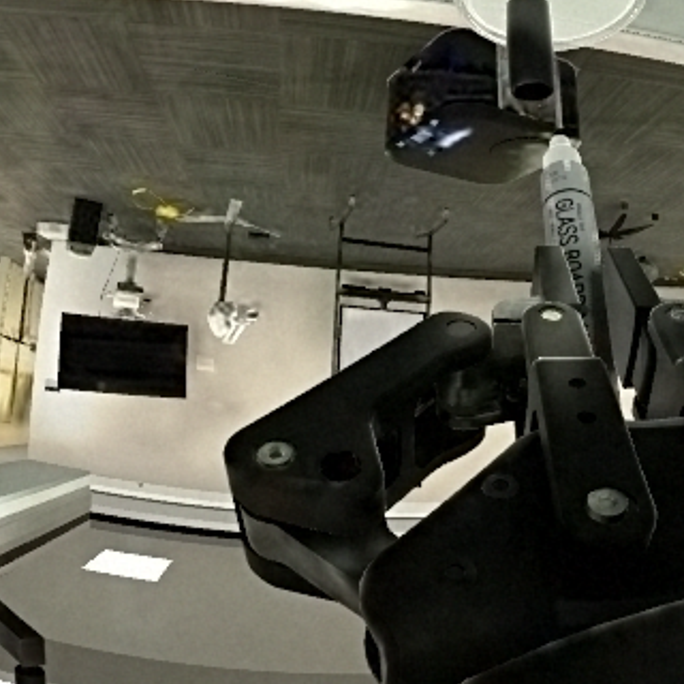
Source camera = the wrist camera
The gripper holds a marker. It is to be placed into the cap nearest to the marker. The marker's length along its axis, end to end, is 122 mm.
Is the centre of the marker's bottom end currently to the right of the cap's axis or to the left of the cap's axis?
right

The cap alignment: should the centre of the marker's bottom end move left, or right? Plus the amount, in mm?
left, 8 mm

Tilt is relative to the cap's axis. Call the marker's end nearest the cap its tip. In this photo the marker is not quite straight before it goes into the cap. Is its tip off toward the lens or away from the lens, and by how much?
Away from the lens, 25°

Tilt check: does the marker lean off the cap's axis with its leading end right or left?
left

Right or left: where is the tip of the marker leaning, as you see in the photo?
left

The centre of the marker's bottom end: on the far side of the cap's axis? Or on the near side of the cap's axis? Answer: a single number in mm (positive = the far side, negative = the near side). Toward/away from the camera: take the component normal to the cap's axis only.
4

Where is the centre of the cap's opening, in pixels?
(532, 91)

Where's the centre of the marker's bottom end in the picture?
(557, 130)

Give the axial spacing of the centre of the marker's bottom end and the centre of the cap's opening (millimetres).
14 mm

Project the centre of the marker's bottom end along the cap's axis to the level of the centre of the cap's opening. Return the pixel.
(555, 95)

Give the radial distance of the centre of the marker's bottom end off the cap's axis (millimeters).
9 mm
